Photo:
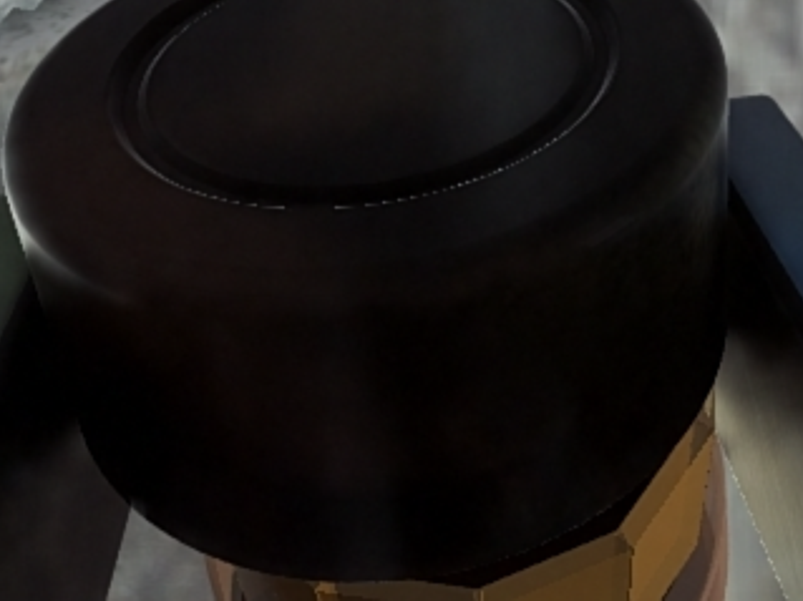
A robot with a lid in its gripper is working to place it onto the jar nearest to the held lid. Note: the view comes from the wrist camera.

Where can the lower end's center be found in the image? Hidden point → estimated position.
(401, 294)
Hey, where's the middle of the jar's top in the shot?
(446, 335)
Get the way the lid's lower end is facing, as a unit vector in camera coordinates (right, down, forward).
[0.08, 0.88, 0.46]
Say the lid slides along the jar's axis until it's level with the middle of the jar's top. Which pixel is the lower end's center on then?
(408, 341)
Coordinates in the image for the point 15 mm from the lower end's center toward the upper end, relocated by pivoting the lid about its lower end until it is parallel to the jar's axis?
(378, 144)
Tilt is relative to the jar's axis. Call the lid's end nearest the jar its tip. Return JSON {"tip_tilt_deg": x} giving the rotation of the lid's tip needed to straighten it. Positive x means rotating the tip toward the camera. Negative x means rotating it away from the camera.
{"tip_tilt_deg": -12.5}
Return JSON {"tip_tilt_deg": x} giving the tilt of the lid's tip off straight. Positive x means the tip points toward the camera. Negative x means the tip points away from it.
{"tip_tilt_deg": 12.5}
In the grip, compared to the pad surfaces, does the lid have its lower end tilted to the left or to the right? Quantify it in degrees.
left, 0.6 degrees
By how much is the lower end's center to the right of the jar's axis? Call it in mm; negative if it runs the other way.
-2.8
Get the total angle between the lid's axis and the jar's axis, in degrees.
12.5 degrees
